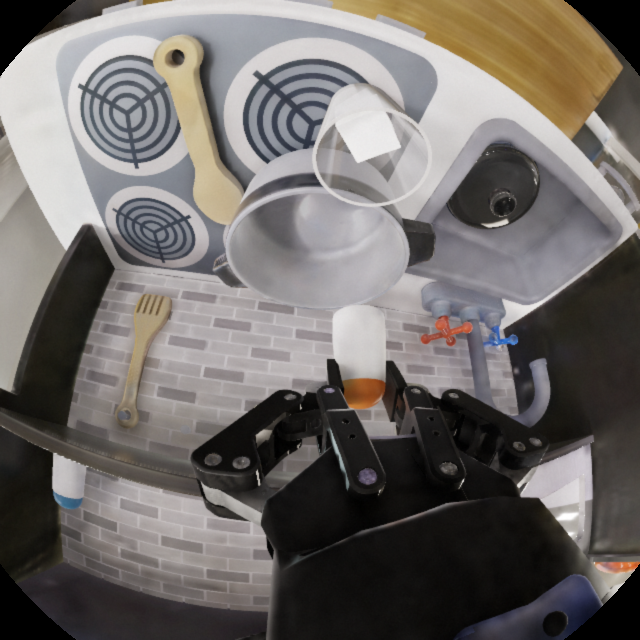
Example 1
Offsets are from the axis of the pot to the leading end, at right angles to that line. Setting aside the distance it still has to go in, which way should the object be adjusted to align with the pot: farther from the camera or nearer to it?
Nearer
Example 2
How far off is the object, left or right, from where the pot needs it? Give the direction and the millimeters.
27.8 mm right
